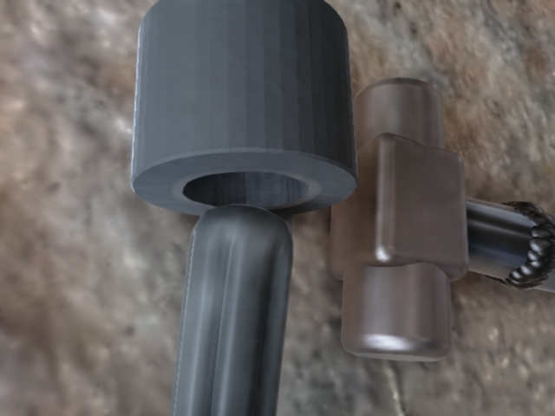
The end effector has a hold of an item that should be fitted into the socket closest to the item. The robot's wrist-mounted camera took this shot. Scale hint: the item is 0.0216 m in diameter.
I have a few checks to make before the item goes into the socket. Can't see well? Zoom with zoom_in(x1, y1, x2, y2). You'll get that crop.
zoom_in(110, 86, 440, 416)
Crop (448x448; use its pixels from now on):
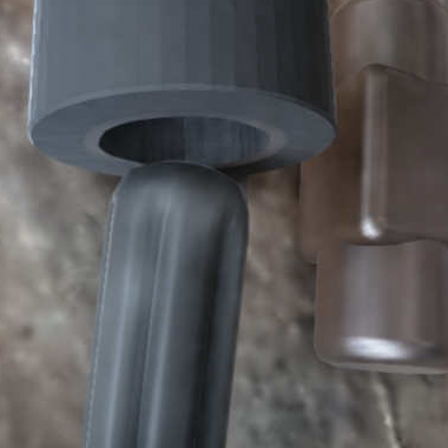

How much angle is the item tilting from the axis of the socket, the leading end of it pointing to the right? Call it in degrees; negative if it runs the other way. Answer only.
6

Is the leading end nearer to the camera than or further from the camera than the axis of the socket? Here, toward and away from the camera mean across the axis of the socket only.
further

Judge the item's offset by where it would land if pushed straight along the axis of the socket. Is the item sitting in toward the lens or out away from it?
out
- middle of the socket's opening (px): x=185, y=144
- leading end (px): x=184, y=169
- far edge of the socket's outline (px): x=185, y=166
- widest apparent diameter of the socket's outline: 172 px
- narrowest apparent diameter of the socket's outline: 50 px
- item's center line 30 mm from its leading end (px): x=162, y=371
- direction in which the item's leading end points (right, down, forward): [0.09, -0.96, 0.28]
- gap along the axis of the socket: 2.7 mm
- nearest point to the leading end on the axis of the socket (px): x=185, y=161
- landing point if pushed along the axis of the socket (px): x=184, y=153
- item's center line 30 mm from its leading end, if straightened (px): x=185, y=372
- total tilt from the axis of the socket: 7°
